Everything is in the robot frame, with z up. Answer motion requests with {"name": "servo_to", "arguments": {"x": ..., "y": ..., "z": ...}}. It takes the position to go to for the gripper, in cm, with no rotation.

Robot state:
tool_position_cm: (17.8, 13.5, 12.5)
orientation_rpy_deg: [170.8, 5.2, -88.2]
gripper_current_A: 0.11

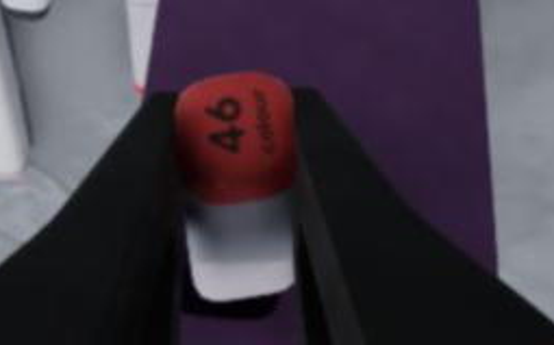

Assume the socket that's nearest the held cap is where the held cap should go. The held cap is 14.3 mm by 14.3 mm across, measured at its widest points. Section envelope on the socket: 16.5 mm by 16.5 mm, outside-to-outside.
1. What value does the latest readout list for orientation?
[170.8, 5.2, -88.2]
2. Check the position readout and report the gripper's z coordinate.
12.5 cm
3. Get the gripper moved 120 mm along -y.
{"name": "servo_to", "arguments": {"x": 17.8, "y": 1.5, "z": 12.5}}
